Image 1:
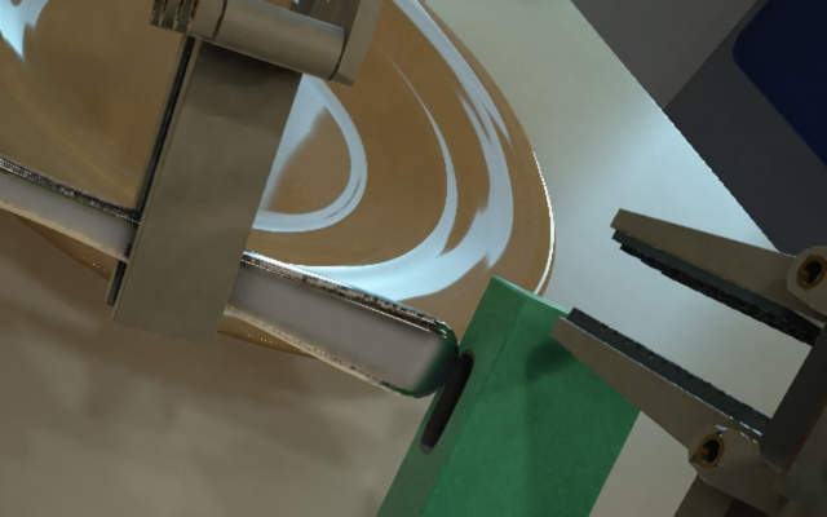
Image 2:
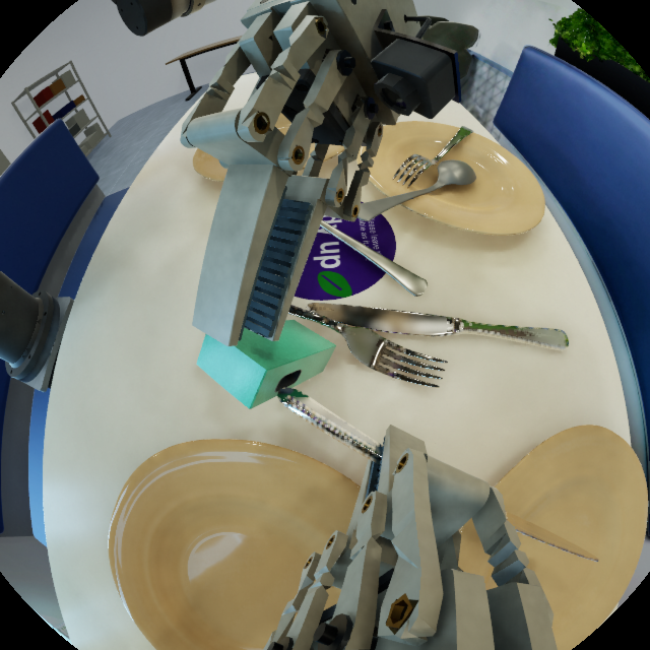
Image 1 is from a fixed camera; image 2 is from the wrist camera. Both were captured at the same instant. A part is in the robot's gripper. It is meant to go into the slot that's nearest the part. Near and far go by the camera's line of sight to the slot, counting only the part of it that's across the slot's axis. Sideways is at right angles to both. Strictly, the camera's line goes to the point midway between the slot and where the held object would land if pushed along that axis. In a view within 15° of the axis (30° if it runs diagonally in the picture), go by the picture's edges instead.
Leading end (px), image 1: (450, 370)
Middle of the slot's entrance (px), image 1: (447, 402)
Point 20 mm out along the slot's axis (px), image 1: (367, 368)
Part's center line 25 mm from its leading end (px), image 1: (350, 328)
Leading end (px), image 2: (281, 390)
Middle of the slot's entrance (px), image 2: (289, 379)
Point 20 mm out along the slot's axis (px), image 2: (321, 401)
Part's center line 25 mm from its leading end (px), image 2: (323, 418)
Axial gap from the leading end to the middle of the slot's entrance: 0.9 mm
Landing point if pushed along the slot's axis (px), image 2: (280, 389)
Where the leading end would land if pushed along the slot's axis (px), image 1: (454, 372)

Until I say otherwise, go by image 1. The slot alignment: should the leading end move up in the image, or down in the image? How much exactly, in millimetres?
Down, 6.6 mm

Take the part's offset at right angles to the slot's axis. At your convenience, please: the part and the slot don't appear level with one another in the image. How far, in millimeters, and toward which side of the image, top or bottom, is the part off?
Toward the top, 6.6 mm

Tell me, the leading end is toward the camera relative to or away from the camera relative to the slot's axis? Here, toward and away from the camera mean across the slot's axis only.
Away

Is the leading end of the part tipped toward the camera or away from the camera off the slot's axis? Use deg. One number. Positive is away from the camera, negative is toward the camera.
-0.3

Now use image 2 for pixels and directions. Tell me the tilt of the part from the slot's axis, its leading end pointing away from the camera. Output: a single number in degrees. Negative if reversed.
-0.5
